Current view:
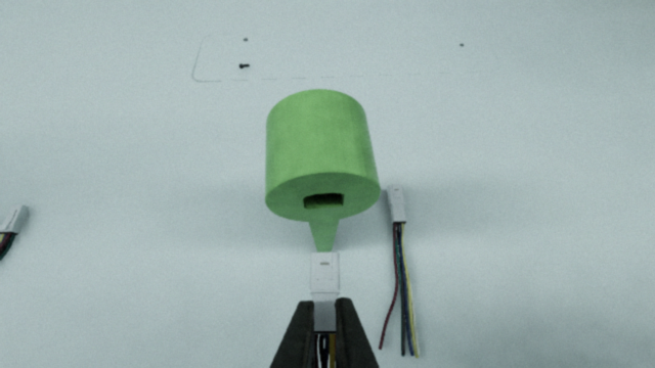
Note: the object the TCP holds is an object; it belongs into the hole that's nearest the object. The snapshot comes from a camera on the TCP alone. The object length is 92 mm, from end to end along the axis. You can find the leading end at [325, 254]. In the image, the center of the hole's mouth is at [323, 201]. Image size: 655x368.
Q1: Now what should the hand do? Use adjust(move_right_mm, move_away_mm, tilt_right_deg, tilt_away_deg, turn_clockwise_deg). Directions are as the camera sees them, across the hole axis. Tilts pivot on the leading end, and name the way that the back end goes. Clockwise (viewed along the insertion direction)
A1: adjust(1.3, -4.6, 7, 1, 0)

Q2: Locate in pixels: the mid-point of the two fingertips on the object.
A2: [324, 310]

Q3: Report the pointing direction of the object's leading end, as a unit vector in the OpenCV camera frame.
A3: [0.04, -0.88, 0.48]

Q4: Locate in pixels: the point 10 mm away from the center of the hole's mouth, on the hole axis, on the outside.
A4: [325, 224]

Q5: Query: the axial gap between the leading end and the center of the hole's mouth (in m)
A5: 0.020 m

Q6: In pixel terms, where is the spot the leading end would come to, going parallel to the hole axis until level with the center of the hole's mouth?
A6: [320, 206]

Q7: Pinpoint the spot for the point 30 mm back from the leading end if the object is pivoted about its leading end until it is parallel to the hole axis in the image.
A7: [332, 343]

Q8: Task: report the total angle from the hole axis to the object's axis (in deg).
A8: 7.2°
